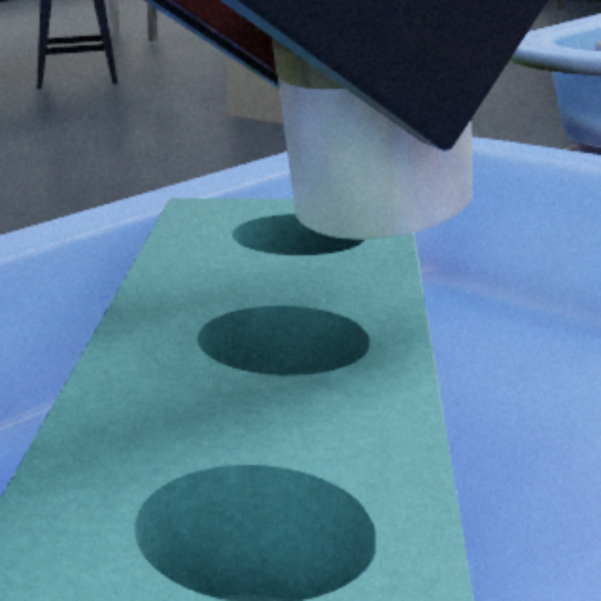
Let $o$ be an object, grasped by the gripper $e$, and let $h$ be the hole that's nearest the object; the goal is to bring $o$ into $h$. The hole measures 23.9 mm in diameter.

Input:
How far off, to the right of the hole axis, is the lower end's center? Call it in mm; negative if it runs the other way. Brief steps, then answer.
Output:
Lower end at (382, 200), hole at (282, 337)
Gap along the axis ≈ 17.8 mm
Pushed straight in, it lands at (373, 320)
Its miss has a component of 89.5 px to the right
Scale that way ≈ 7.26 px/mm
Offset = 89.5 / 7.26 = 12.3 mm
Final answer: 12.3

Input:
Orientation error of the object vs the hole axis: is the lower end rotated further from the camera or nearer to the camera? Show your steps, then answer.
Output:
If it were straight, the object would be seen about 74° from end-on
It's seen about 65° from end-on
Its back end leans 74 - 65 = 9° nearer to the camera, so its lower end points further from the camera
Final answer: Further

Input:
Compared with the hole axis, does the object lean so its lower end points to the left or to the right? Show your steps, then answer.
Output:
Lower end at (382, 200)
10 mm back along its center line: (376, 131)
If it were straight, that would be at (387, 127)
The difference has a component of 10.9 px to the left
At about 7.95 px/mm, that's 10.9 / 7.95 = 1.4 mm
Its back end leans asin(1.4 / 10) = 8° that way, so its lower end points to the right
Final answer: Right

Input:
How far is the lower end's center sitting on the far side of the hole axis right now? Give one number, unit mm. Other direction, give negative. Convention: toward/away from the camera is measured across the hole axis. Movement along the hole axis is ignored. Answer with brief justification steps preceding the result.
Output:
Lower end at (382, 200), hole at (282, 337)
Gap along the axis ≈ 17.8 mm
Pushed straight in, it lands at (373, 320)
Its miss has a component of 20.7 px further from the camera
Scale that way ≈ 2.8 px/mm
Offset = 20.7 / 2.8 = 7.4 mm
Final answer: 7.4
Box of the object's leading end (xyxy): [295, 165, 473, 240]
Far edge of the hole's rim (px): (287, 305)
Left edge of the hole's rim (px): (198, 334)
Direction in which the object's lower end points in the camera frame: [0.23, 0.83, 0.51]
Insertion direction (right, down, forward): [0.07, 0.90, 0.43]
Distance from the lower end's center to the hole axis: 14.4 mm
